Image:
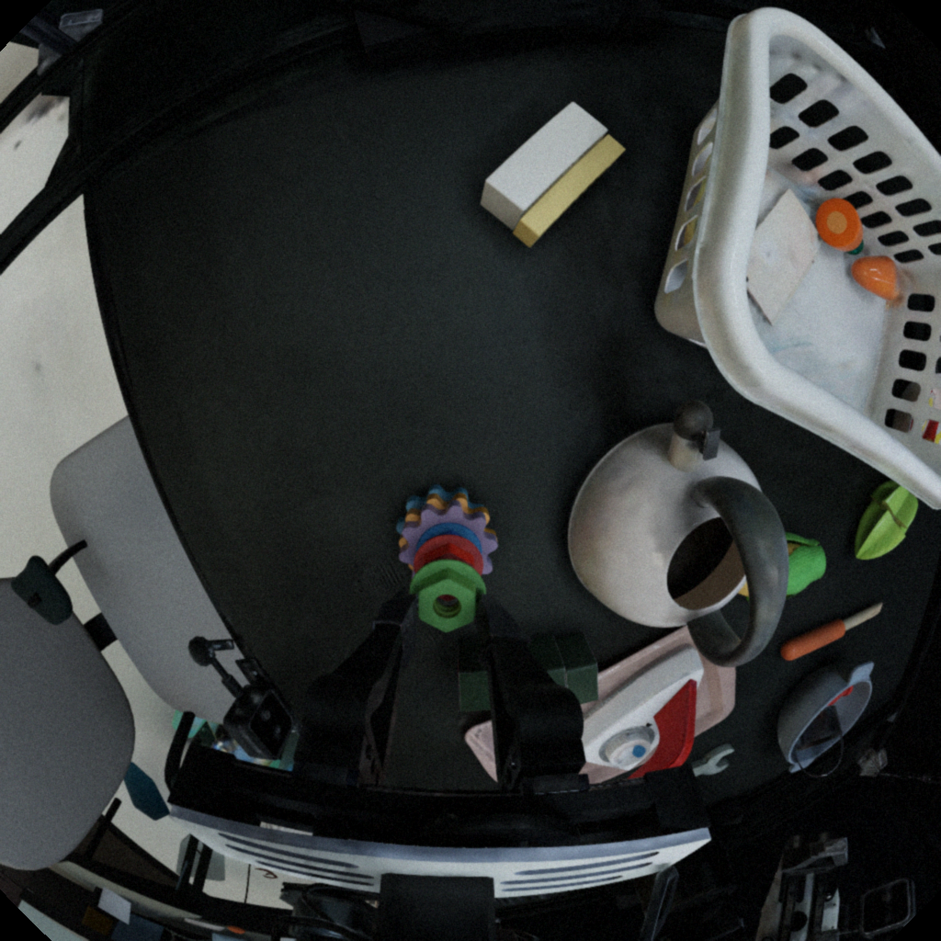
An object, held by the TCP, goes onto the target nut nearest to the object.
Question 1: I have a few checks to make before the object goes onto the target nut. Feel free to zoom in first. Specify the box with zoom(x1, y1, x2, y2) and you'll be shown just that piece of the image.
zoom(370, 510, 510, 650)
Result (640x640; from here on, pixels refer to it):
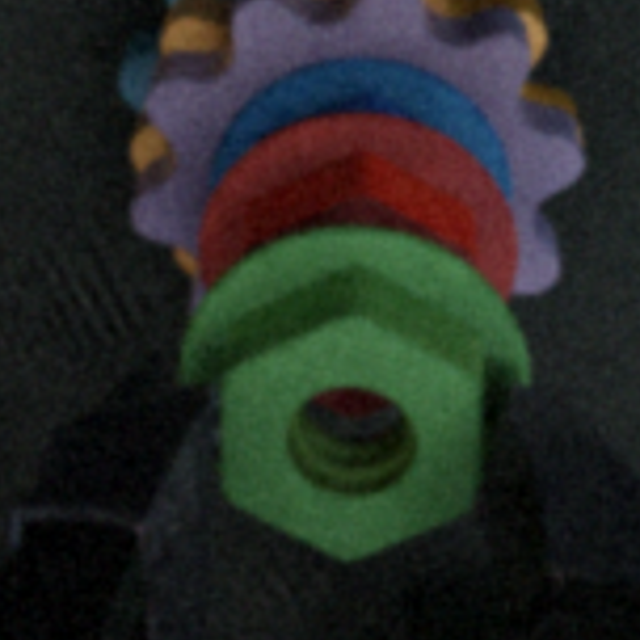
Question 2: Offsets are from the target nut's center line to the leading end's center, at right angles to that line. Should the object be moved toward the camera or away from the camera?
toward the camera
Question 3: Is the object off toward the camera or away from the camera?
away from the camera
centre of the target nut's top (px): (358, 312)
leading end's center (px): (354, 376)
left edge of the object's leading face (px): (180, 372)
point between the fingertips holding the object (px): (352, 409)
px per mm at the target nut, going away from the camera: 8.3
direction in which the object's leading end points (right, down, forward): [-0.02, -0.23, 0.97]
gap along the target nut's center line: 10 mm
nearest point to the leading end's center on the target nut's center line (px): (358, 361)
